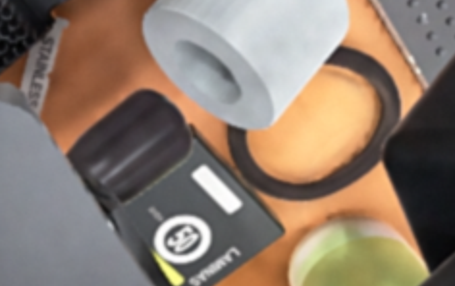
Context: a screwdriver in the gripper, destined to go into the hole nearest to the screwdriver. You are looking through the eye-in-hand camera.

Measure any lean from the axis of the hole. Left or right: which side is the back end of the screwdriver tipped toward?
Left

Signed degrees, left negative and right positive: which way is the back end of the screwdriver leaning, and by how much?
-11°

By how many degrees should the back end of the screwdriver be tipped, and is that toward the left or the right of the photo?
11°, toward the right.
